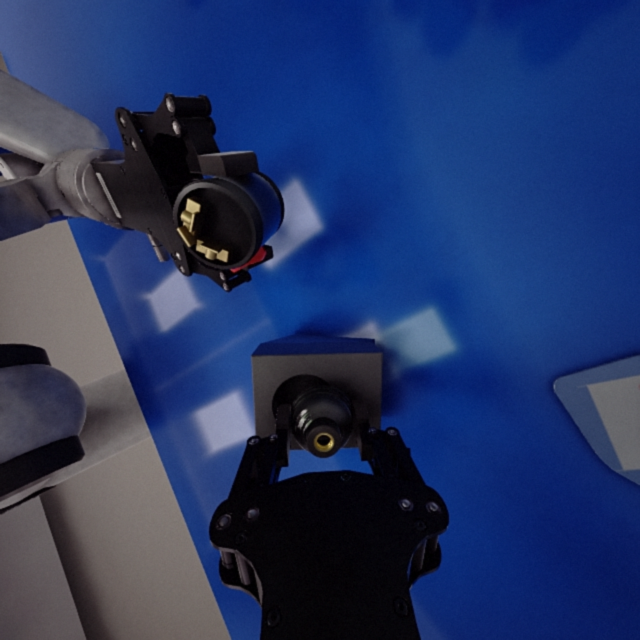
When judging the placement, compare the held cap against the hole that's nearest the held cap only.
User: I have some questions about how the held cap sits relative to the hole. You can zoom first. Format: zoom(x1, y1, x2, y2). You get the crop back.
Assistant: zoom(240, 300, 420, 480)
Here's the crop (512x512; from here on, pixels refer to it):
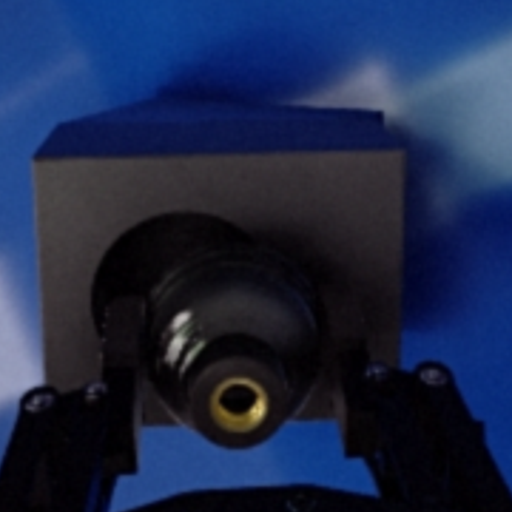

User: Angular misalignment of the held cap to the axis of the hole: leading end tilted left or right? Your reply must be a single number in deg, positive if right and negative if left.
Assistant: 0

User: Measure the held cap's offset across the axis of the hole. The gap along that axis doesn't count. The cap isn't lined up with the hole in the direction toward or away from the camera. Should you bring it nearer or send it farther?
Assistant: Nearer

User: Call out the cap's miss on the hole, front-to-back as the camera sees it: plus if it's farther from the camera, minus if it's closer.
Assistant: +4.5 mm

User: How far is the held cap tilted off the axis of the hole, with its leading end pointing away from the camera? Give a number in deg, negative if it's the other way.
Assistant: +2

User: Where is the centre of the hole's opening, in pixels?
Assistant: (184, 300)

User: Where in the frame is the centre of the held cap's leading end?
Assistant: (231, 325)

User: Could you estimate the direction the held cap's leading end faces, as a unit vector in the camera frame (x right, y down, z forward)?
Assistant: [-0.04, -0.12, 0.99]

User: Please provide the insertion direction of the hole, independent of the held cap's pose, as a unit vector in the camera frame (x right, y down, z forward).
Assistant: [-0.04, -0.15, 0.99]

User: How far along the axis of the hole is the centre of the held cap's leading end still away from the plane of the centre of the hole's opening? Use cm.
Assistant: 0.42 cm

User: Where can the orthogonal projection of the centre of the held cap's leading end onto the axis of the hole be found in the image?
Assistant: (184, 309)

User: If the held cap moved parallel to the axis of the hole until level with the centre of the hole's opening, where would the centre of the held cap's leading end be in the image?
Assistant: (231, 316)
